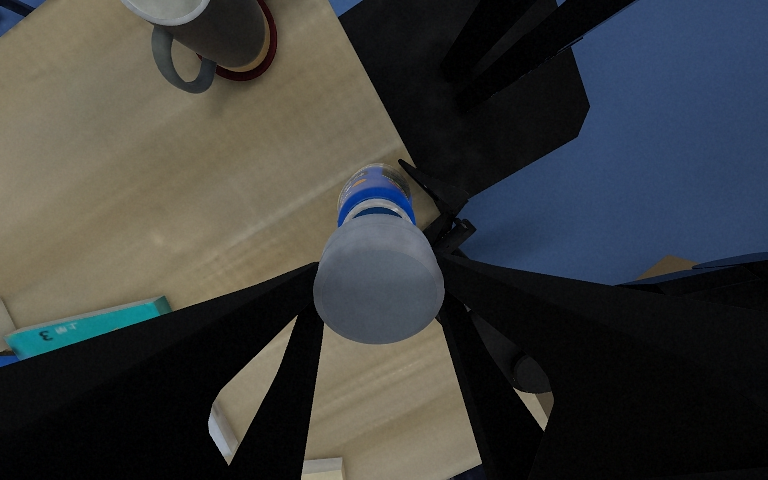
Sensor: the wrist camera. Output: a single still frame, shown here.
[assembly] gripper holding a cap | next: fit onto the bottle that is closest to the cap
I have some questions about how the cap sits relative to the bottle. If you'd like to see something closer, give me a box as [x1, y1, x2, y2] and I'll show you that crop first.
[290, 170, 460, 340]
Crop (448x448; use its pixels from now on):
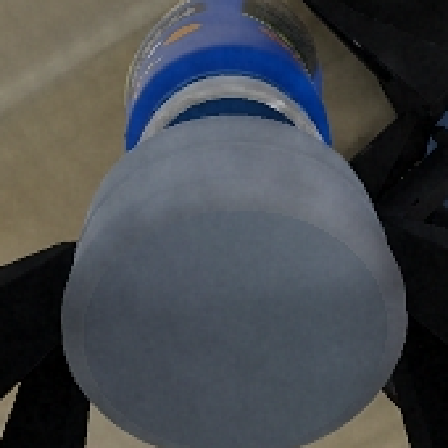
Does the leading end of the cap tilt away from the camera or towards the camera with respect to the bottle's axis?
Towards
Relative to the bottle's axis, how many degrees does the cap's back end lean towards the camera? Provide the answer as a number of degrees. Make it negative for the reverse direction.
-12
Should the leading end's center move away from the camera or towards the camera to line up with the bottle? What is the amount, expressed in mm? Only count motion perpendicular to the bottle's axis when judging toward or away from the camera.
3.2 mm towards
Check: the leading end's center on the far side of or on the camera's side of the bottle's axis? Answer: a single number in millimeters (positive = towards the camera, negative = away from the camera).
-3.2
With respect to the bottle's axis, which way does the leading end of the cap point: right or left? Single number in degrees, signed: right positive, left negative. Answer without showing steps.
0
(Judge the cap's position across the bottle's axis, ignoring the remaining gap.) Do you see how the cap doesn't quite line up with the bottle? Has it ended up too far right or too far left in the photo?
It's ended up too far left.
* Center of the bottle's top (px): [231, 183]
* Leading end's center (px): [231, 249]
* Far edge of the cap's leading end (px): [239, 361]
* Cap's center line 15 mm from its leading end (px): [235, 315]
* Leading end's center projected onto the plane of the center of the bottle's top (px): [228, 201]
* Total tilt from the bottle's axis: 12 deg
